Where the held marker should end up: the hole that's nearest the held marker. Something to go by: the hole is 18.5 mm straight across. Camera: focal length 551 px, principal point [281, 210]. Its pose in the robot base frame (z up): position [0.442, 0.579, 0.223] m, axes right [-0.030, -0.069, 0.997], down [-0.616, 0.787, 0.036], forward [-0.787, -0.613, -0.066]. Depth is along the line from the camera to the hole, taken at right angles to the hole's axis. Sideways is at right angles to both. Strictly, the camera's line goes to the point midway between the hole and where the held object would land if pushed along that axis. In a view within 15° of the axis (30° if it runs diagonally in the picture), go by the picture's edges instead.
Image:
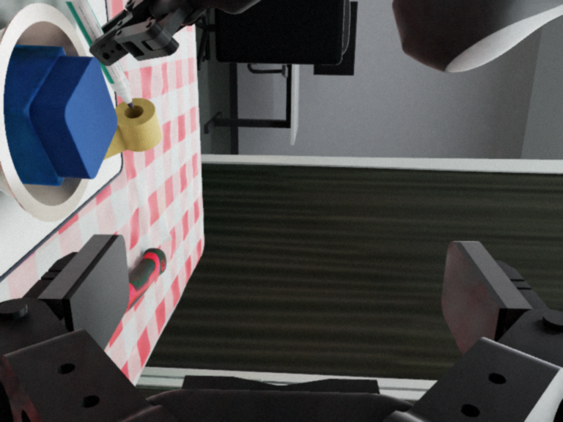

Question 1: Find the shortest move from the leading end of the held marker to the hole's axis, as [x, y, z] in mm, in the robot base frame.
[0.0, -0.4, 0.1]
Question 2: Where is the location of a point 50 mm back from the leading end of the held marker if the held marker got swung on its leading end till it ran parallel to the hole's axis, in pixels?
[118, 65]
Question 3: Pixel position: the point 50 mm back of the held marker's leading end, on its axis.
[110, 65]
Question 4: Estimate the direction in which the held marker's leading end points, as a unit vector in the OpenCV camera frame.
[0.20, 0.62, 0.76]
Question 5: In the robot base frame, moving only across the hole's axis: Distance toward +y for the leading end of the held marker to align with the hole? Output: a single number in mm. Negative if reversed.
-0.4
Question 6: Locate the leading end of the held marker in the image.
[132, 108]
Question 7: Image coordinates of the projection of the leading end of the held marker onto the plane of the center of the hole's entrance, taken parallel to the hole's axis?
[133, 112]
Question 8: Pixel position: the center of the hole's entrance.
[133, 111]
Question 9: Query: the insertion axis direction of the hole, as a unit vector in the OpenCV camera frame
[0.03, 0.62, 0.79]
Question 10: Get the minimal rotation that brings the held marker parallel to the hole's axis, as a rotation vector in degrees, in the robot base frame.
[0, -10, 1]
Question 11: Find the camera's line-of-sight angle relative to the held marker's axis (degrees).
56 degrees
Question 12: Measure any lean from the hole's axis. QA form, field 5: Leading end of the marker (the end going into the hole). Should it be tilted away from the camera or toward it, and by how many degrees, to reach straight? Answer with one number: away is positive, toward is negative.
5°
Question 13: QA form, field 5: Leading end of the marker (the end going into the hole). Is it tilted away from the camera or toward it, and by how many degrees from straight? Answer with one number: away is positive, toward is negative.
-5°
